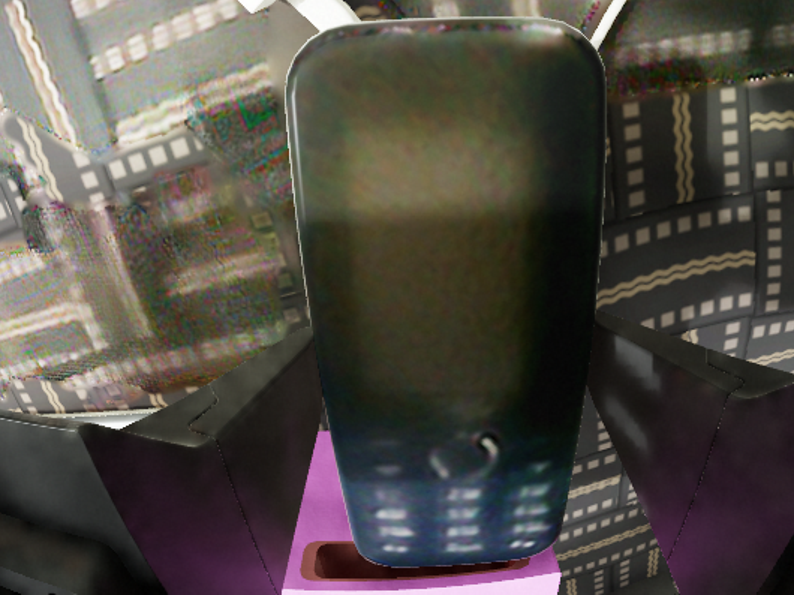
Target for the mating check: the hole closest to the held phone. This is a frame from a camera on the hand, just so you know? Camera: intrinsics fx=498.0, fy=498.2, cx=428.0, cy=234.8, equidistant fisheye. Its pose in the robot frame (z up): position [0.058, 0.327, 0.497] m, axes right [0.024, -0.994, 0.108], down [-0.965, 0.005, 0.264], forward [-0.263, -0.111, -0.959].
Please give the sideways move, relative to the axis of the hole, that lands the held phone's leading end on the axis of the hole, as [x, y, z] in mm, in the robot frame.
[-1.1, 12.8, 0.0]
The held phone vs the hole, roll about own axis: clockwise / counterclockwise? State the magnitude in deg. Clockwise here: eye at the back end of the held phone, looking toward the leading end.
1 degree clockwise
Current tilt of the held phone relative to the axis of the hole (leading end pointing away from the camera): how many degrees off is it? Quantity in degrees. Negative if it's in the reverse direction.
2
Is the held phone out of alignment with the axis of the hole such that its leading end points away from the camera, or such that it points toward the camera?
away
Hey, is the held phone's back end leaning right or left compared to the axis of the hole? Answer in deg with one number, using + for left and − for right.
-1
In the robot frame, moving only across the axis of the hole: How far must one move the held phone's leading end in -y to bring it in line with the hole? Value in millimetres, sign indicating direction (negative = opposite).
-12.8
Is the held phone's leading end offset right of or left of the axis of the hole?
right
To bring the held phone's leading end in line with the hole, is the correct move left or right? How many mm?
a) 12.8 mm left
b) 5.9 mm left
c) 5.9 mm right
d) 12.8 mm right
a
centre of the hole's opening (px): [414, 558]
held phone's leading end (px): [457, 551]
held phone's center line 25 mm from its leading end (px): [457, 497]
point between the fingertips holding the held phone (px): [444, 344]
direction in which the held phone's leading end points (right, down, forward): [0.04, 0.95, 0.31]
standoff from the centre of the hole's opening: 0.6 mm
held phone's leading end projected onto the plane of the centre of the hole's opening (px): [457, 553]
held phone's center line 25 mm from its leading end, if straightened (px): [455, 495]
